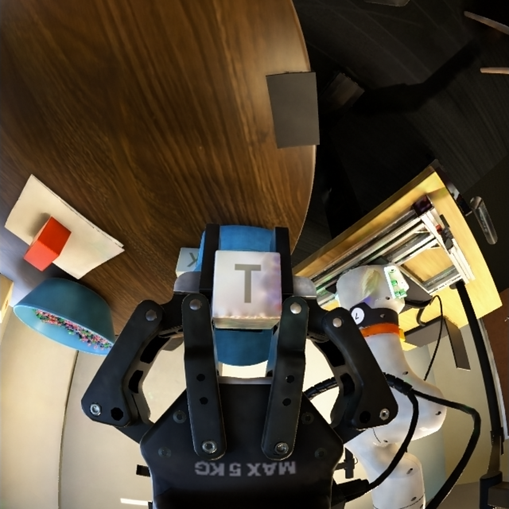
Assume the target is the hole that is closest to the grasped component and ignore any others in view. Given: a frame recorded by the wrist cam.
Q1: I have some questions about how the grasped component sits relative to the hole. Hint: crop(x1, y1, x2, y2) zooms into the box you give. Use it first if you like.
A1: crop(200, 250, 300, 350)
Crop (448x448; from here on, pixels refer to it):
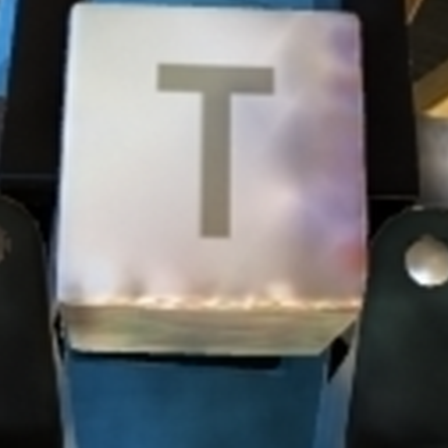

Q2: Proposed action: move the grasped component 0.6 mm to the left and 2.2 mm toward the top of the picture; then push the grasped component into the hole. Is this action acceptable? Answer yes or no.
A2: No. That move goes the wrong way. Swing the grasped component's rear end 10° toward the bottom of the picture, pivoting on its leading end. Roll it 3° clockwise, as seen from its rear end. Move the grasped component 0.6 mm to the left and 2.2 mm toward the bottom of the picture. Then guide it straight in.
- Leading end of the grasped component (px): (197, 227)
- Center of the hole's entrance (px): (187, 253)
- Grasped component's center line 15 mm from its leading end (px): (203, 193)
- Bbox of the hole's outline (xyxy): [66, 129, 305, 376]
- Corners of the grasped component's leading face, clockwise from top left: (79, 102), (318, 110), (322, 356), (67, 351)
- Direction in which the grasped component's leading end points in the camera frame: [-0.08, 0.41, 0.91]
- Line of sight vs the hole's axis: 3°

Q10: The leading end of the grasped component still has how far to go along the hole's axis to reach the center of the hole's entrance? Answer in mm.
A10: Hard to tell when looking along the axis: roughly 7 to 24 mm. A side view would settle it.
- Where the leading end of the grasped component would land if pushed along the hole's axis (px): (191, 237)
